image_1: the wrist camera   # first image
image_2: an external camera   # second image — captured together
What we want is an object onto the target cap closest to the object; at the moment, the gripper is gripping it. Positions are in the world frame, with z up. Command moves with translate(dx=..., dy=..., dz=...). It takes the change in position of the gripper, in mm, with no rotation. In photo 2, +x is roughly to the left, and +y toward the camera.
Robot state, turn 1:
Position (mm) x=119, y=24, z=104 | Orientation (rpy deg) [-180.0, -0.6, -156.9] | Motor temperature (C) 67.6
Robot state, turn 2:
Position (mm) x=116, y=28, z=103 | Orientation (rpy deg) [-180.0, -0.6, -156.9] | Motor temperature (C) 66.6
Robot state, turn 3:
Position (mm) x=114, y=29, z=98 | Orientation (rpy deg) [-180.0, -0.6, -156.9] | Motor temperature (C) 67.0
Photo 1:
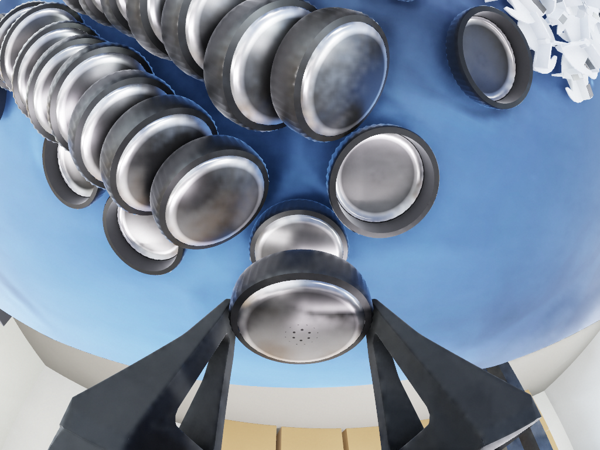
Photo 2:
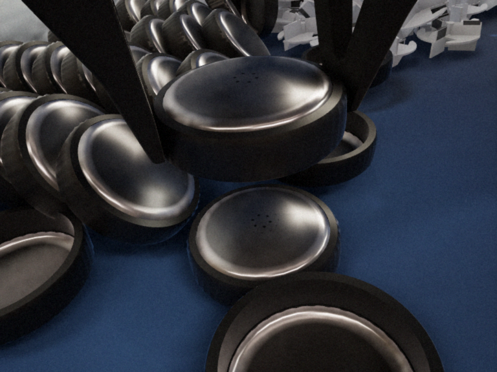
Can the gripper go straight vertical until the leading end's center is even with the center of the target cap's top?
translate(dx=0, dy=0, dz=-38)

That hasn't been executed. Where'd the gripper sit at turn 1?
x=119, y=24, z=104

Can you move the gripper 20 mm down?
translate(dx=0, dy=0, dz=-20)
